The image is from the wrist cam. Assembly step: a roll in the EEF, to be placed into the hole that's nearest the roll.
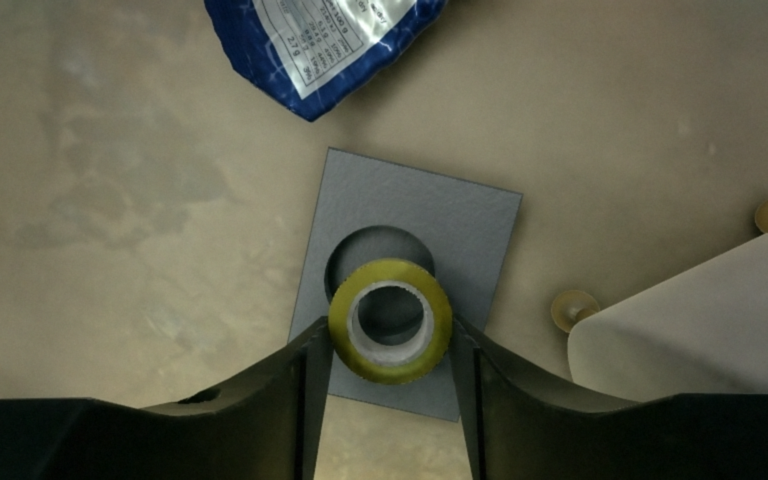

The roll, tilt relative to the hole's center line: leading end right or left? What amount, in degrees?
right, 1.6°

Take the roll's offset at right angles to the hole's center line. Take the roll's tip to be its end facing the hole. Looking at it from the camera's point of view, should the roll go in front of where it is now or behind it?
front

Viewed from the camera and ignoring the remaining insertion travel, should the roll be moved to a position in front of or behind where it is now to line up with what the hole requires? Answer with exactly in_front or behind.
in_front

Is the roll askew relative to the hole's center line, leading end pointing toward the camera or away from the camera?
away

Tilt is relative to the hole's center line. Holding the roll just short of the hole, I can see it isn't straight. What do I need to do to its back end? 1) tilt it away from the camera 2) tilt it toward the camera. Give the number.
1

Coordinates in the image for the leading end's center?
x=390, y=313

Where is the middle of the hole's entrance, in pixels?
x=381, y=282

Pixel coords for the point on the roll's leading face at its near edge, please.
x=389, y=257

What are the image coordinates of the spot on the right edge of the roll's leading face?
x=446, y=312

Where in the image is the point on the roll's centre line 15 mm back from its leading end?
x=390, y=322

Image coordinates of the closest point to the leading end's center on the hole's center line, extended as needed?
x=380, y=288

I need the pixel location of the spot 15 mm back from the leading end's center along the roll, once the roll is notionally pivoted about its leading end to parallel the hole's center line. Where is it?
x=391, y=326
